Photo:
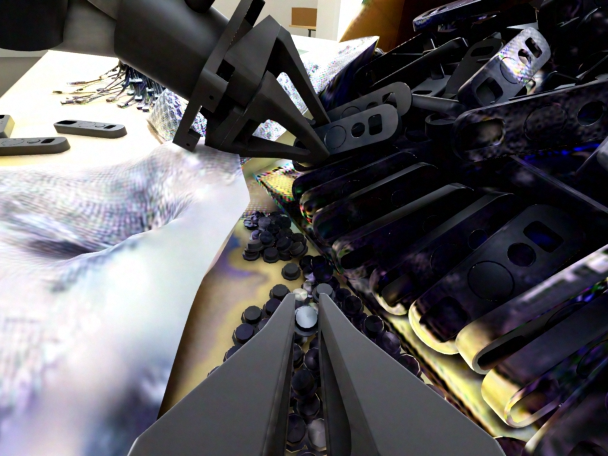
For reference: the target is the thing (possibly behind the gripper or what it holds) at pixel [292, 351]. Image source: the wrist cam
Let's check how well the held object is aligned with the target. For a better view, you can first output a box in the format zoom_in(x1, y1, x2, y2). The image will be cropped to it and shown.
zoom_in(240, 290, 340, 390)
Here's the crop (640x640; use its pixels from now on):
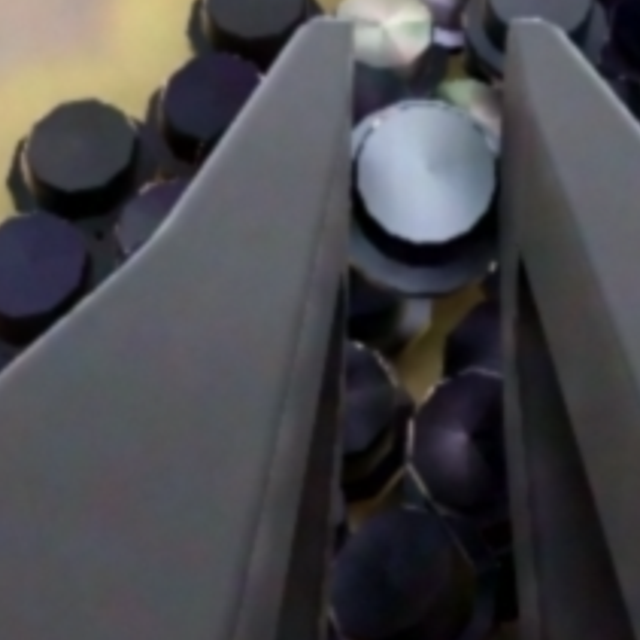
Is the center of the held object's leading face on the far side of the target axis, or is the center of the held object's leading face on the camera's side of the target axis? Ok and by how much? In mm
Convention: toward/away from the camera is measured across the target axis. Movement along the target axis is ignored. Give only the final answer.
Far side, 2 mm
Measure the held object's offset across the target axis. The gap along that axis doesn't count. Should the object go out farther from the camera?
No
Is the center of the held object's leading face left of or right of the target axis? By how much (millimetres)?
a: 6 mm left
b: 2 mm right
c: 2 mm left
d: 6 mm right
d
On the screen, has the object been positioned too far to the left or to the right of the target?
It has been positioned too far to the right.
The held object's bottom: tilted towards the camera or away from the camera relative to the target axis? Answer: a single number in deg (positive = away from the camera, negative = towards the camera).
12.7
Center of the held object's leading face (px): (423, 200)
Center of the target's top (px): (333, 394)
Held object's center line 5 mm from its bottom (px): (426, 172)
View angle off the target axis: 27.4°
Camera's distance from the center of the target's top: 14.3 cm
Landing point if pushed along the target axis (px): (407, 371)
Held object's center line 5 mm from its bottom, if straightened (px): (427, 156)
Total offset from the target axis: 6 mm
